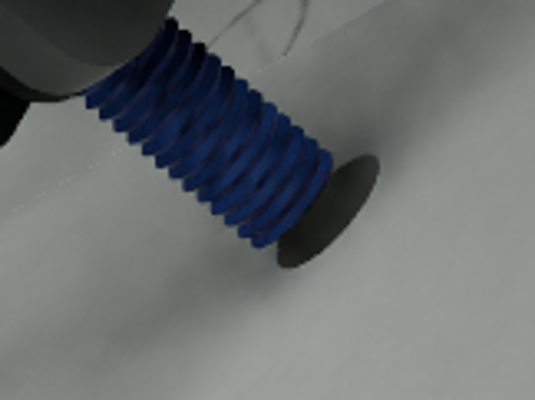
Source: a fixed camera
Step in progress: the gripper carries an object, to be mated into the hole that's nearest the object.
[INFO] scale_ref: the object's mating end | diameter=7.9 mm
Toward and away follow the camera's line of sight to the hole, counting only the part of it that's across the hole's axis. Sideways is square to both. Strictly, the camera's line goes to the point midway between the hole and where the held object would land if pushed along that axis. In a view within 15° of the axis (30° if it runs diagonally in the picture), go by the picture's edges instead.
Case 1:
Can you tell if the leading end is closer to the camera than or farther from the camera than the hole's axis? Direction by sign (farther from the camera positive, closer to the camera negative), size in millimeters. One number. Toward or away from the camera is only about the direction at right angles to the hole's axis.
2.0
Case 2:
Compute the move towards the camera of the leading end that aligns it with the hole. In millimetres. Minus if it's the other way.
2.0
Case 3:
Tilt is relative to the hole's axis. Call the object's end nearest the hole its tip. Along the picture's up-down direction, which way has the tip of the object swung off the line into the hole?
Downward
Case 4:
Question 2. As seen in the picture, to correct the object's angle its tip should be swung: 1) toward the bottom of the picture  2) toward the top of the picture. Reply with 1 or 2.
2
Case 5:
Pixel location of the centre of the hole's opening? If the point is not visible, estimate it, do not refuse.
(326, 210)
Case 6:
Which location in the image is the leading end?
(292, 201)
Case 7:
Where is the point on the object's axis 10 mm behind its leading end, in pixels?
(183, 109)
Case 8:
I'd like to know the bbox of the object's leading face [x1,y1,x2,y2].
[249, 154, 336, 249]
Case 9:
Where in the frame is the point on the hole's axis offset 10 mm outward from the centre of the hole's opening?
(214, 122)
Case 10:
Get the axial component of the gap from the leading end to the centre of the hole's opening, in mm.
1.5 mm
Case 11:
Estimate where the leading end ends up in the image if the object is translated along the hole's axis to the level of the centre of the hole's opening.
(308, 214)
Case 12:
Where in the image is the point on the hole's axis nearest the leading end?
(309, 197)
